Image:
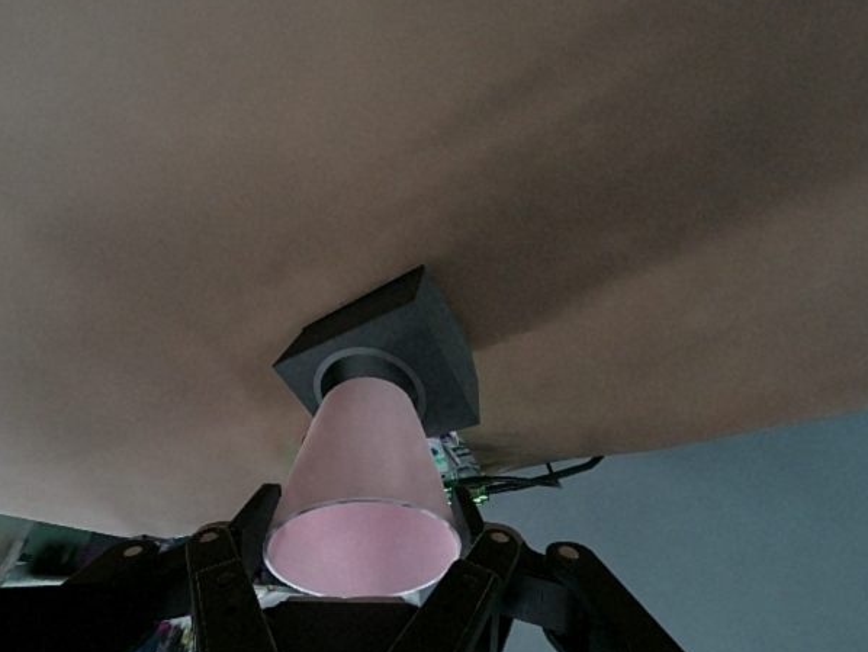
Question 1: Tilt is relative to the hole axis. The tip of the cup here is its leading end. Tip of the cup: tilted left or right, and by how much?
Left by 12.4°
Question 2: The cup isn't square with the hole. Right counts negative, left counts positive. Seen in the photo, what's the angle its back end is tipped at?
-12.4°
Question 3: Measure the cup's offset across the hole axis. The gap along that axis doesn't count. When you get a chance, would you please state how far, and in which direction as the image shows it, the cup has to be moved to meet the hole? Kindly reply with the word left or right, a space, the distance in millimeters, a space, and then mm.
left 2.5 mm
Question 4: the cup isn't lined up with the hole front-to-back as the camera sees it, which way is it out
forward, toward the camera
